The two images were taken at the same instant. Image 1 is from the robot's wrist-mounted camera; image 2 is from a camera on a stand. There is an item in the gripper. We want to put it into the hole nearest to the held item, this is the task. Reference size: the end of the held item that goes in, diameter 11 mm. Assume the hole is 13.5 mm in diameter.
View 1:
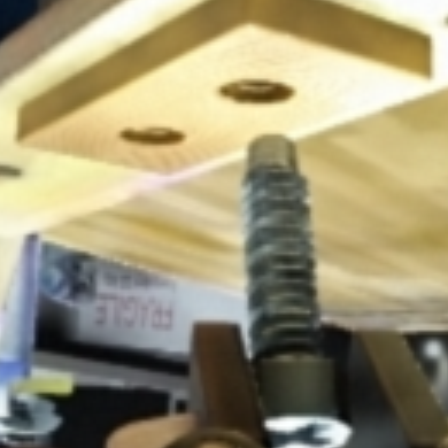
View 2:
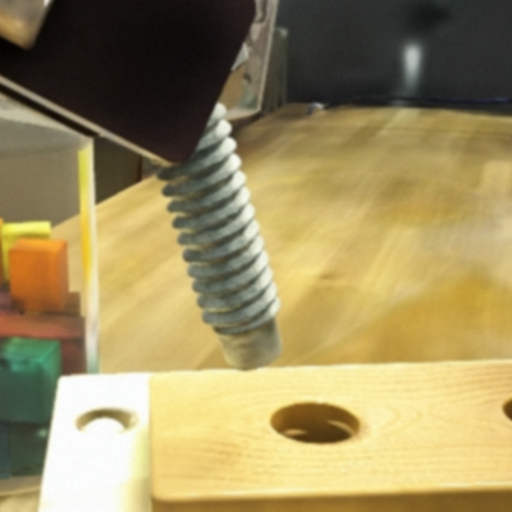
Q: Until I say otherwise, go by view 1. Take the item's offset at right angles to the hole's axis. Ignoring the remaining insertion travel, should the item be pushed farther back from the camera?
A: Yes.
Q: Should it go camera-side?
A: No.
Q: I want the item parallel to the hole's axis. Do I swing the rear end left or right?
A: Left
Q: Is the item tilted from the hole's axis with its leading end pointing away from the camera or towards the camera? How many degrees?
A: 15.9 deg away
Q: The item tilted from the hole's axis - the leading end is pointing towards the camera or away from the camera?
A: Away
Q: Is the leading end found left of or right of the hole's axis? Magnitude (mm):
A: 3 mm right
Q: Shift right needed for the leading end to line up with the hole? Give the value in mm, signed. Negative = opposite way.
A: -3
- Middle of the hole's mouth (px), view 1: [257, 92]
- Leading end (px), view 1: [270, 144]
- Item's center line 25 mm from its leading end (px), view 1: [281, 280]
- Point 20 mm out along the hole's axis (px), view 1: [254, 202]
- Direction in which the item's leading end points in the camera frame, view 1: [0.00, -0.90, 0.44]
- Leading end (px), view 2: [255, 356]
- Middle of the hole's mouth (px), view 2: [314, 421]
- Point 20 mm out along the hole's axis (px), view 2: [318, 296]
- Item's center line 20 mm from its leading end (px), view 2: [218, 233]
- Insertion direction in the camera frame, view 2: [0.01, 0.97, 0.26]
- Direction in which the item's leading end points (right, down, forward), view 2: [0.28, 0.90, 0.33]
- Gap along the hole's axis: 12 mm
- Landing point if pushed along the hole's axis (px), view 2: [254, 434]
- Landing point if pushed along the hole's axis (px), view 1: [272, 74]
